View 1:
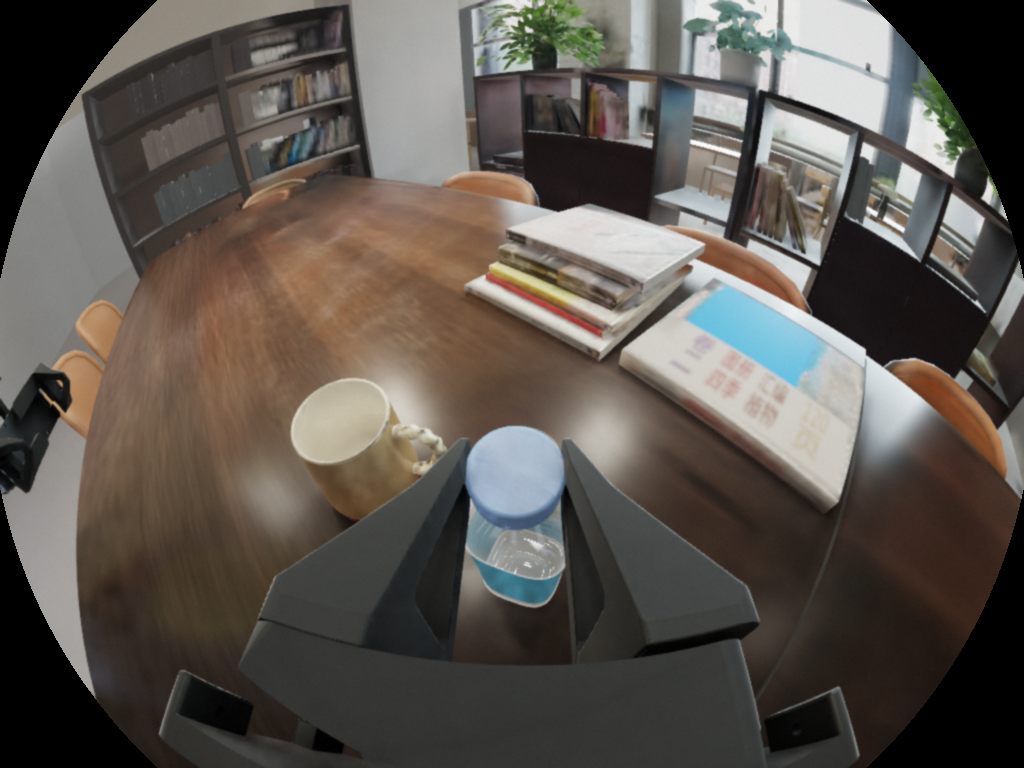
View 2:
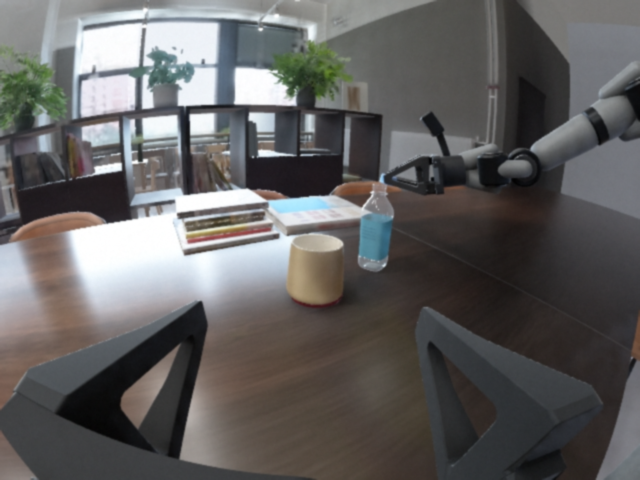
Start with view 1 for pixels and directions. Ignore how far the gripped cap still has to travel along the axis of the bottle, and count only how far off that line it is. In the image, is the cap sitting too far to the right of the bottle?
No

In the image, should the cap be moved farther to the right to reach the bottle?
Yes

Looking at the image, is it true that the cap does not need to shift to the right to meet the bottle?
No

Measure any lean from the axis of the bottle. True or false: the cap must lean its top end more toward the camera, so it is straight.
False

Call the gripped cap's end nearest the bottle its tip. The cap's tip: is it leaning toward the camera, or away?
away

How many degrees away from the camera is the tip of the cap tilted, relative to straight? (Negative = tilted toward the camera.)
11.2°

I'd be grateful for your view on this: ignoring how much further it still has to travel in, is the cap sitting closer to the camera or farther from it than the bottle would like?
closer
